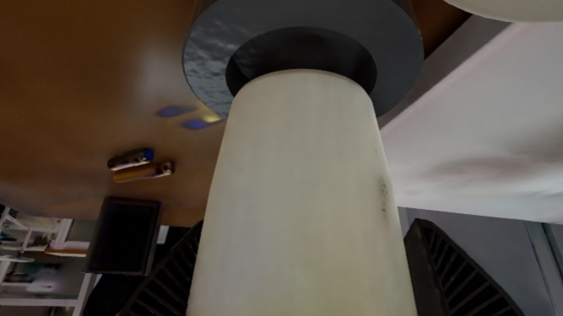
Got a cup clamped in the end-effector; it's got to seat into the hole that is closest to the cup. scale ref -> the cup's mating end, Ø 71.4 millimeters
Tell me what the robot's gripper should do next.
Tilt the cup's rear end 4° towards the camera, pivoting on its leading end. Shift the cup 5 mm towards the camera. Then push it straight in.
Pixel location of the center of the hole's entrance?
(300, 85)
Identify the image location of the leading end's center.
(301, 106)
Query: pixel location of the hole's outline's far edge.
(300, 122)
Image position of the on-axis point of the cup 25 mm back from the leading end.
(300, 153)
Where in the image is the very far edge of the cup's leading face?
(301, 133)
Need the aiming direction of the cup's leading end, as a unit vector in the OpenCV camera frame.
[0.03, -0.91, 0.41]
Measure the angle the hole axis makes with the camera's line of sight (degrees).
52
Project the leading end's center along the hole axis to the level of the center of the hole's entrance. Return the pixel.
(301, 90)
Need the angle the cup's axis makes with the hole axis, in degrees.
4
